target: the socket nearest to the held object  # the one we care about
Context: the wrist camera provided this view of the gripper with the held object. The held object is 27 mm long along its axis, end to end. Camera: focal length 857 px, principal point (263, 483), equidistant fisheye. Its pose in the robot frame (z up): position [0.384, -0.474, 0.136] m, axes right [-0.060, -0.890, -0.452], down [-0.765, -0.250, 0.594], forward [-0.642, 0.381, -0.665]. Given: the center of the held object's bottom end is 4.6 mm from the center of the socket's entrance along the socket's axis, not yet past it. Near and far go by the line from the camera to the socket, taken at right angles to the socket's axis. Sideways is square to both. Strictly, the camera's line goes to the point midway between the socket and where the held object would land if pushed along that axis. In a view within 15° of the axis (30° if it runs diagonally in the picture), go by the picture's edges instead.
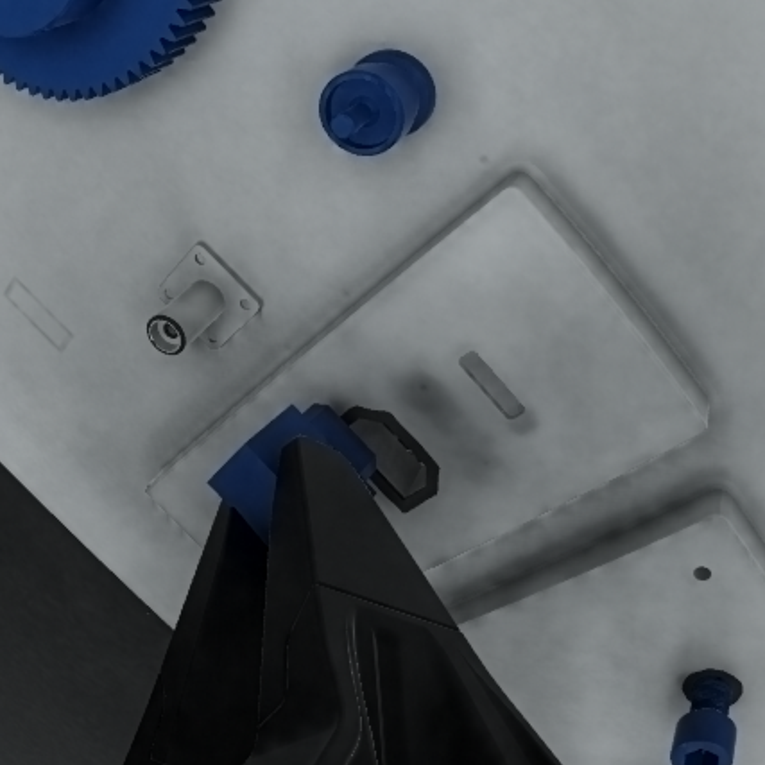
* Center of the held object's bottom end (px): (339, 441)
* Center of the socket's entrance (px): (388, 456)
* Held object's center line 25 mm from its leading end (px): (275, 506)
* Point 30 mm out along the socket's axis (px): (323, 561)
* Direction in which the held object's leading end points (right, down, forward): [0.48, -0.45, 0.75]
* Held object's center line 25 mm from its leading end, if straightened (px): (279, 527)
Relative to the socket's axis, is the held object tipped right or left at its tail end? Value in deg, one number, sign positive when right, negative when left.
-6
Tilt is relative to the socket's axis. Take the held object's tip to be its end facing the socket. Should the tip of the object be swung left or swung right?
It should be swung left.
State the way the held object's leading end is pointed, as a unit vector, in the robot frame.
[-0.16, -0.03, -0.99]
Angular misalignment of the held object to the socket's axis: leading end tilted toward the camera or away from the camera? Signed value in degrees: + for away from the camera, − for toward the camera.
+8
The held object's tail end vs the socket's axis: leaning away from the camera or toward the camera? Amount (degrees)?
Toward, 8°
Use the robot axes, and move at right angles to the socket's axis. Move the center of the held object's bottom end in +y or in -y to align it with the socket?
-y
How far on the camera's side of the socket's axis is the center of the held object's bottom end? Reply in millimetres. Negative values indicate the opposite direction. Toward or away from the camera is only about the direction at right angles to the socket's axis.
+0.6
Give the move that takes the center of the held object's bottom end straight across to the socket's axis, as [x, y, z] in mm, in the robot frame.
[-4.4, -8.1, 0.0]
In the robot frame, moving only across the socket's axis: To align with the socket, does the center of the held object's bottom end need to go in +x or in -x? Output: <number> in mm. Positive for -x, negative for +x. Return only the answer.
+4.4
